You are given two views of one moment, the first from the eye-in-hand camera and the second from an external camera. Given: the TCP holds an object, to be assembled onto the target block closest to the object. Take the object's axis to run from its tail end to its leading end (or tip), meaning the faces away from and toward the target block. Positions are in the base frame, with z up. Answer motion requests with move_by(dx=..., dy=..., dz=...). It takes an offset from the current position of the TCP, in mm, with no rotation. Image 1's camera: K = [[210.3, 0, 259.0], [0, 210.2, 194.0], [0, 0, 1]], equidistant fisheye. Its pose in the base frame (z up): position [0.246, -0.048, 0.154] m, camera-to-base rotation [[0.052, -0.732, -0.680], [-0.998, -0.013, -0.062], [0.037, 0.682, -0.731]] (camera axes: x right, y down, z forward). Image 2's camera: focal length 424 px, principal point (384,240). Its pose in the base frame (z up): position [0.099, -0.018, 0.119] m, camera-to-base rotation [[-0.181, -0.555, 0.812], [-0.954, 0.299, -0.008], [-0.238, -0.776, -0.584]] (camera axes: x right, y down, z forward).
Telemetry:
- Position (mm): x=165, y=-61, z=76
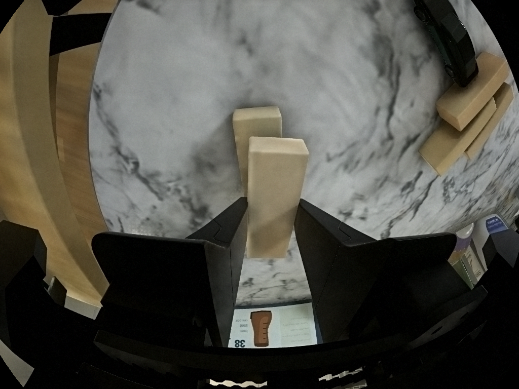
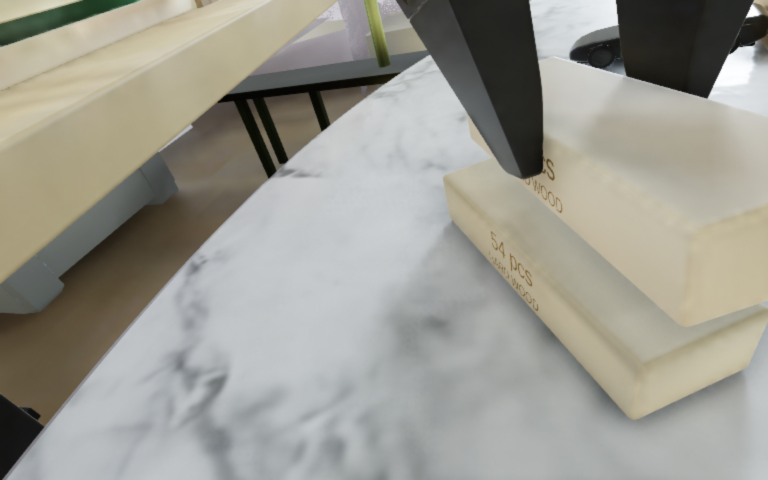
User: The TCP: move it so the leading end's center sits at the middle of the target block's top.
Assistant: move_by(dx=6, dy=4, dz=-12)
